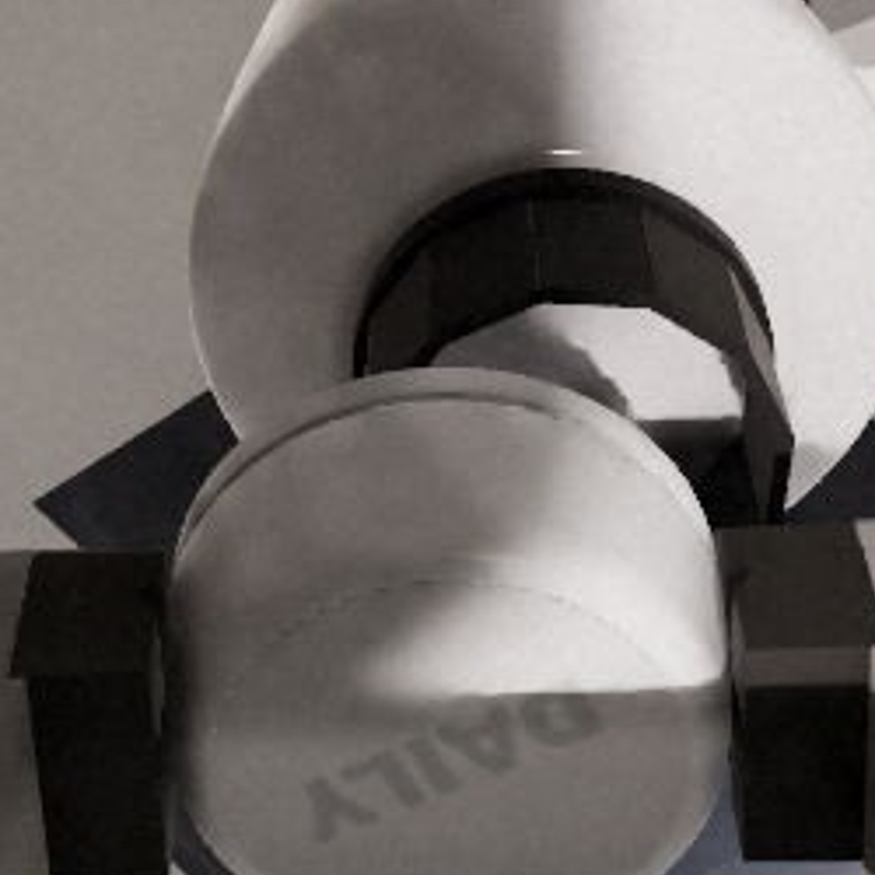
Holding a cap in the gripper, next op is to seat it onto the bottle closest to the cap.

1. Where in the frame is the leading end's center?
(444,586)
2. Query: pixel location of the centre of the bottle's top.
(577,475)
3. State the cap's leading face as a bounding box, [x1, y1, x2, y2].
[172, 362, 715, 789]
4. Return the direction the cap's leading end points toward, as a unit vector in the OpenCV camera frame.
[0.01, -0.47, 0.88]
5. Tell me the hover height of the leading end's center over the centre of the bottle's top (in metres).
0.014
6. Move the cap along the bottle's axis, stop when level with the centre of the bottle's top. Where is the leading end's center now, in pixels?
(440,477)
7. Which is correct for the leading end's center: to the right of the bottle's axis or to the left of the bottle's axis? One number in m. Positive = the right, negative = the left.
-0.011
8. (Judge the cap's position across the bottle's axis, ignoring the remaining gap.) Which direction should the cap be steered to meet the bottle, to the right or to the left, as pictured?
It should be steered to the right.
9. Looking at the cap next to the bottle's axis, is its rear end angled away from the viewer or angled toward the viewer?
Away
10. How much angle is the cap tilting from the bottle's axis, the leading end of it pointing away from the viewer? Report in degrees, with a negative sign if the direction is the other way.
-4
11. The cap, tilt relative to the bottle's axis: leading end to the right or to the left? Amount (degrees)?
0°
